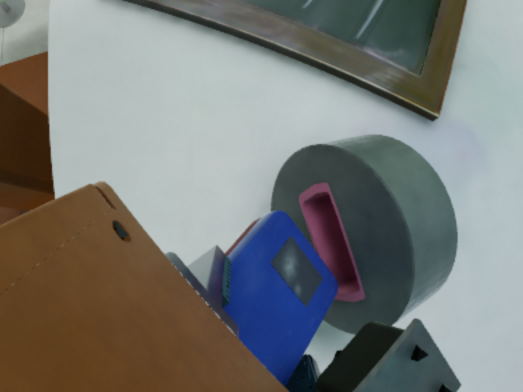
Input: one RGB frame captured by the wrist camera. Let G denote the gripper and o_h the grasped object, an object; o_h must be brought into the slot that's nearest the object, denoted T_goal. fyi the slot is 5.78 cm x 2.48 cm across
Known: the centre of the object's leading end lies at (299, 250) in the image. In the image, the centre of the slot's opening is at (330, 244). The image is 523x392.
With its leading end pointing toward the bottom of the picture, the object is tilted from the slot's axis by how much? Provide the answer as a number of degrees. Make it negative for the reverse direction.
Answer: -25

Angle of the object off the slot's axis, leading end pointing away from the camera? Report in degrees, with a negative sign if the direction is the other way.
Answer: 11

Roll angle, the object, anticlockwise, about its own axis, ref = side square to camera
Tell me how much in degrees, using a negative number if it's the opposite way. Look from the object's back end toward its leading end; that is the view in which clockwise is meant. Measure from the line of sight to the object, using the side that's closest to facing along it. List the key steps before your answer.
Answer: Across its leading end, its midline runs from (270, 213) to (325, 285)
Square to the camera, that would run from (259, 223) to (338, 277)
So it's rolled about 26° clockwise
Answer: -26

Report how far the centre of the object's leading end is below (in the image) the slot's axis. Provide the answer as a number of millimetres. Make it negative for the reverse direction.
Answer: -3.6
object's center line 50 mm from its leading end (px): (251, 319)
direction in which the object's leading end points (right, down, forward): [0.45, -0.55, 0.71]
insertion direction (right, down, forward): [0.78, -0.25, 0.58]
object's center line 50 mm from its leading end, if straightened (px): (216, 283)
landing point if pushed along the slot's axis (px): (324, 240)
